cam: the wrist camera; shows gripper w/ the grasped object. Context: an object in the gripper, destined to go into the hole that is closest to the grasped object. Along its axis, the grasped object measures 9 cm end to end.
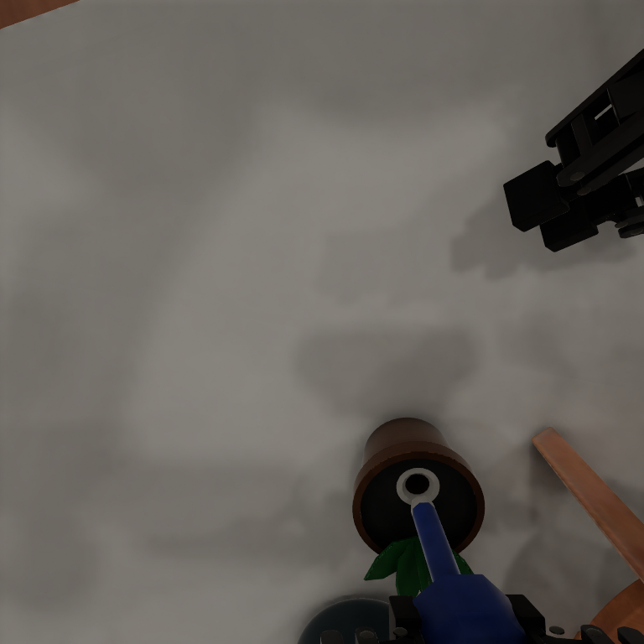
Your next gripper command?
Swing the object's rear end 4° left, pivoting on its leading end. Move the object 7.3 mm away from the camera. Then push it straight in.
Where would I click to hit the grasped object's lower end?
[420, 503]
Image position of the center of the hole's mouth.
[417, 487]
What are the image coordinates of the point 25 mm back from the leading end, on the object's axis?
[432, 538]
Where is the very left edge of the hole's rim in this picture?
[403, 489]
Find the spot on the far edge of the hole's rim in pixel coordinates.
[421, 499]
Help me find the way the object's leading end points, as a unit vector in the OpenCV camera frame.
[-0.01, -0.22, 0.97]
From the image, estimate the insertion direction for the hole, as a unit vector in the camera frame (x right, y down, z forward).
[0.04, -0.26, 0.97]
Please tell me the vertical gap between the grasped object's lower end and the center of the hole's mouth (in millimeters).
24.2
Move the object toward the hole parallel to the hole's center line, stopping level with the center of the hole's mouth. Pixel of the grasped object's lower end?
[413, 474]
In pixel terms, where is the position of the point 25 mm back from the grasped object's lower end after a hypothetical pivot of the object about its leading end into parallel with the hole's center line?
[429, 539]
